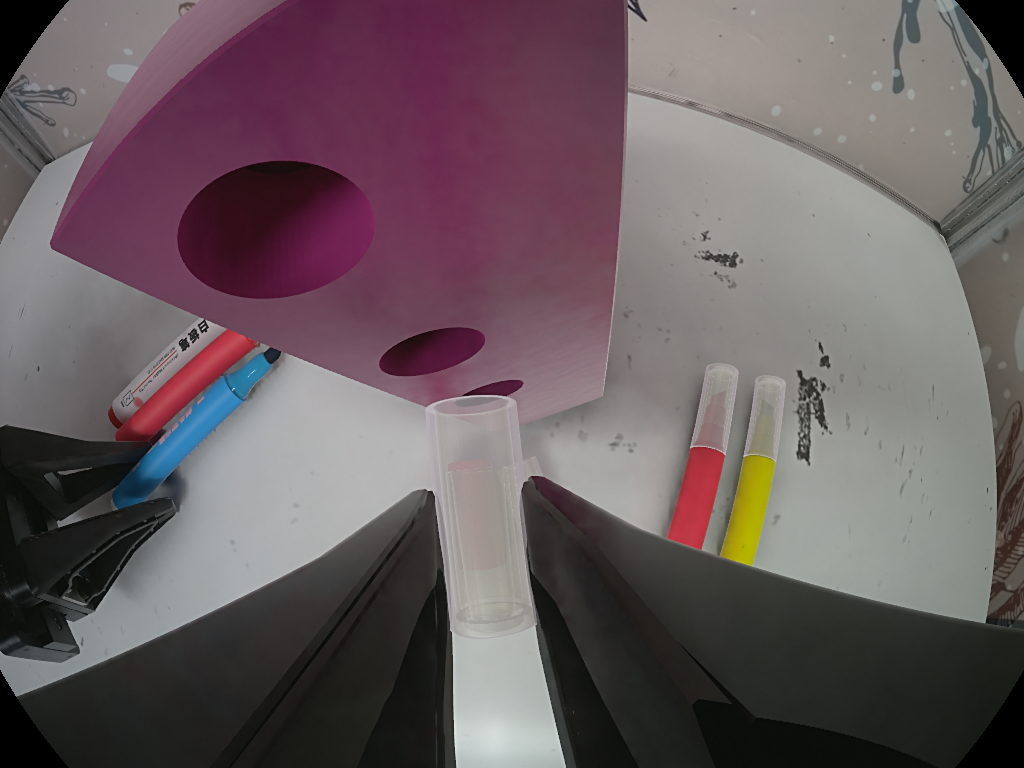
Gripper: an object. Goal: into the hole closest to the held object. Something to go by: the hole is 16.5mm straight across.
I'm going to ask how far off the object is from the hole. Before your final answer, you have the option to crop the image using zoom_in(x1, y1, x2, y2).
zoom_in(210, 220, 630, 640)
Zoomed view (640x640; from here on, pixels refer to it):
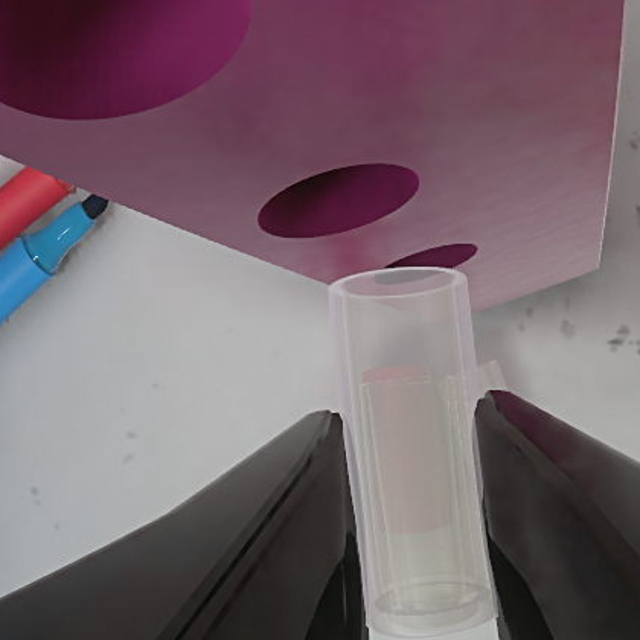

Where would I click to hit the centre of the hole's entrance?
(339, 204)

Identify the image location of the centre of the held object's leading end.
(397, 283)

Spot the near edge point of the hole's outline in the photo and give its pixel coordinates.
(327, 171)

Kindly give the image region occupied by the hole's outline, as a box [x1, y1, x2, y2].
[257, 163, 419, 238]

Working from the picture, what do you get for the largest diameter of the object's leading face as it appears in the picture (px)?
139

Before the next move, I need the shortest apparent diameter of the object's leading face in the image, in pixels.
30

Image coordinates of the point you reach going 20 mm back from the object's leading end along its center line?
(415, 469)

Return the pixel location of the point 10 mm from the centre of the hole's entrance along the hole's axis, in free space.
(365, 300)

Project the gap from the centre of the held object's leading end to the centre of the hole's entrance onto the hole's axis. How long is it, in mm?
7.3 mm

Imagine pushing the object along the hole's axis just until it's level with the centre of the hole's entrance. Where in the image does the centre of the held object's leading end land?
(379, 222)

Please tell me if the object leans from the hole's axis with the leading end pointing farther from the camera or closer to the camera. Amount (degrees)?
0.9° closer

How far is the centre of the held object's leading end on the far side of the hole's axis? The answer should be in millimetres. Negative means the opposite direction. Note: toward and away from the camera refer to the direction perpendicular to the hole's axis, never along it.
+8.6

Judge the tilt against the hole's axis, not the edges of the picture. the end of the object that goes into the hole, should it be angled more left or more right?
left

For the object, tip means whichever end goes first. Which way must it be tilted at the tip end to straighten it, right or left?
left
